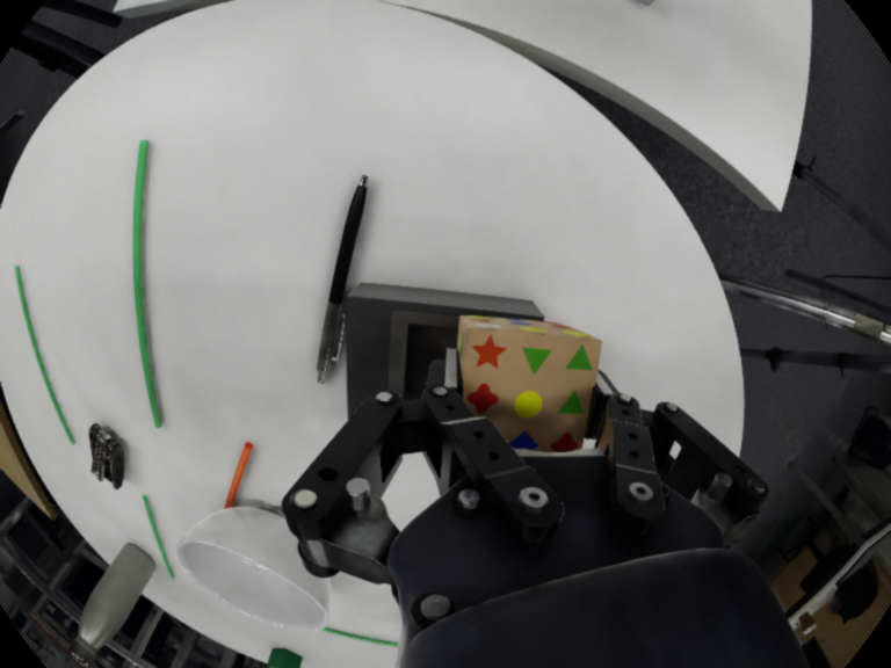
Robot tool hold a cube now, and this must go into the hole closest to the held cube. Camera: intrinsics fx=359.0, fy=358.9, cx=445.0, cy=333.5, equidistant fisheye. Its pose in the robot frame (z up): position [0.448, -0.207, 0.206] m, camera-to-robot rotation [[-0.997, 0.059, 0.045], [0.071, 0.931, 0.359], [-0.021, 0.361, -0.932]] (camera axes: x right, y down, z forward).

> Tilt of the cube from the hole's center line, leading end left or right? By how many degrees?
Left, 3 deg
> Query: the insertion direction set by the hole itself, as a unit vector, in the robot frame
[0.00, 0.00, -1.00]
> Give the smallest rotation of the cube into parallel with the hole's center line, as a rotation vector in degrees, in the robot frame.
[-13, 2, 0]
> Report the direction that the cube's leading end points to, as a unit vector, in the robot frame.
[0.03, 0.22, -0.98]
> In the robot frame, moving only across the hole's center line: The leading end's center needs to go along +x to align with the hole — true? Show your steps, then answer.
Move right ≈ -28.9 mm, along [-1.00, -0.09, 0.00]
Move farther from the camera ≈ 4.2 mm, along [-0.09, 1.00, 0.00]
x: -28.9 × -1.0 + 4.2 × -0.09 = 28.5 mm
Final answer: Yes
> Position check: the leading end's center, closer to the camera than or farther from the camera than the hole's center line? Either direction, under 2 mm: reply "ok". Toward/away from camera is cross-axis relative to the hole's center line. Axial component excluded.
Closer
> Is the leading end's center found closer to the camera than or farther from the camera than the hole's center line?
Closer
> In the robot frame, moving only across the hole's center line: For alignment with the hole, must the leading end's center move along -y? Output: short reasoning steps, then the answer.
Move right ≈ -28.9 mm, along [-1.00, -0.09, 0.00]
Move farther from the camera ≈ 4.2 mm, along [-0.09, 1.00, 0.00]
y: -28.9 × -0.09 + 4.2 × 1.0 = 6.8 mm
Final answer: No
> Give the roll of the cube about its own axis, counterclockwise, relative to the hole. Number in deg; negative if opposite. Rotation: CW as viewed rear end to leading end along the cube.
2
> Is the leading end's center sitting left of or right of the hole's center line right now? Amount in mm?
Right, 28.9 mm
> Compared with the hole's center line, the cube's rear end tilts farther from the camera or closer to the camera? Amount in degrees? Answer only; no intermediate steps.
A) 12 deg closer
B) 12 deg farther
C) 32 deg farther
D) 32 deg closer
A
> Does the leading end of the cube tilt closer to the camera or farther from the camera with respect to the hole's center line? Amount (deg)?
Farther, 12 deg
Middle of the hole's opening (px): [453, 378]
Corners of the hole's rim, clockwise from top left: [403, 322], [515, 334], [496, 426], [398, 416]
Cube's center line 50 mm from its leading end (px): [525, 399]
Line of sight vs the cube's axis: 17 deg
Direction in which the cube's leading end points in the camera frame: [0.01, -0.15, 0.99]
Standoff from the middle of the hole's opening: 5.4 mm
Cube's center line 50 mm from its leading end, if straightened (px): [522, 423]
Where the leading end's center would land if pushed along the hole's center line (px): [504, 364]
